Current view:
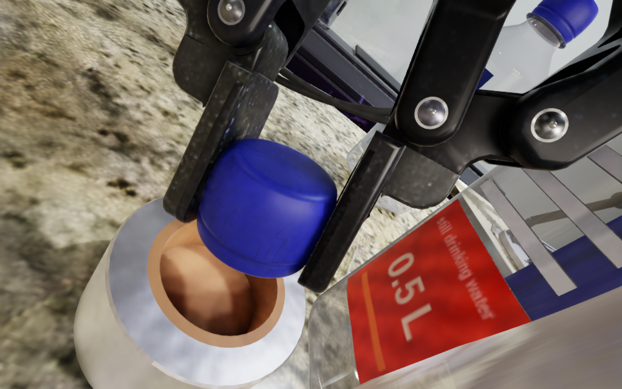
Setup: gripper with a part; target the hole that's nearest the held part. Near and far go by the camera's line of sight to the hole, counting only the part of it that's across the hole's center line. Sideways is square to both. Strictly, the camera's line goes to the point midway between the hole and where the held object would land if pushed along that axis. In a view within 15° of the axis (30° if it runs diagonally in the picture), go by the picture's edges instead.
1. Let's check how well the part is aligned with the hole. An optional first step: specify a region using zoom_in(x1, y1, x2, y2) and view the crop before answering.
zoom_in(90, 59, 420, 389)
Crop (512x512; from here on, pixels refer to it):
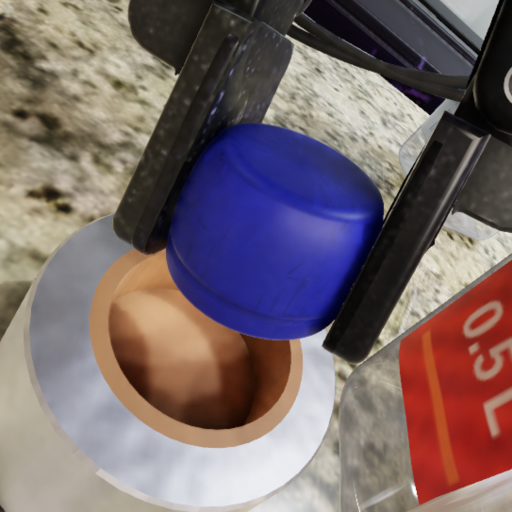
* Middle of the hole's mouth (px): [209, 330]
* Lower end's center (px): [255, 276]
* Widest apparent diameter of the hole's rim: 198 px
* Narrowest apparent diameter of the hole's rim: 161 px
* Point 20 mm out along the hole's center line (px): [270, 267]
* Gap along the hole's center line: 14.8 mm
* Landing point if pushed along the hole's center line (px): [212, 321]
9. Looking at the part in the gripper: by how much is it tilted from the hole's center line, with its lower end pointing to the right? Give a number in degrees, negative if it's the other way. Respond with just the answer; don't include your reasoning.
15
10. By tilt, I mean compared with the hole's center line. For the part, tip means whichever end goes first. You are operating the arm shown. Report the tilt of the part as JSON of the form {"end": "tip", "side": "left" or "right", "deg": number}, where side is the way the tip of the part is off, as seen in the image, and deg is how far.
{"end": "tip", "side": "right", "deg": 15}
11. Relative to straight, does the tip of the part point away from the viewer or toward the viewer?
toward
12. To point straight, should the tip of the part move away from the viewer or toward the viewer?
away
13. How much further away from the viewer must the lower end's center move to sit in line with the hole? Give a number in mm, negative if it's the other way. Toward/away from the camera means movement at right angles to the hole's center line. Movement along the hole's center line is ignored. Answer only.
-1.9
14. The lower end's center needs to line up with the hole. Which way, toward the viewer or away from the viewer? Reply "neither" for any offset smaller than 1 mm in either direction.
Toward
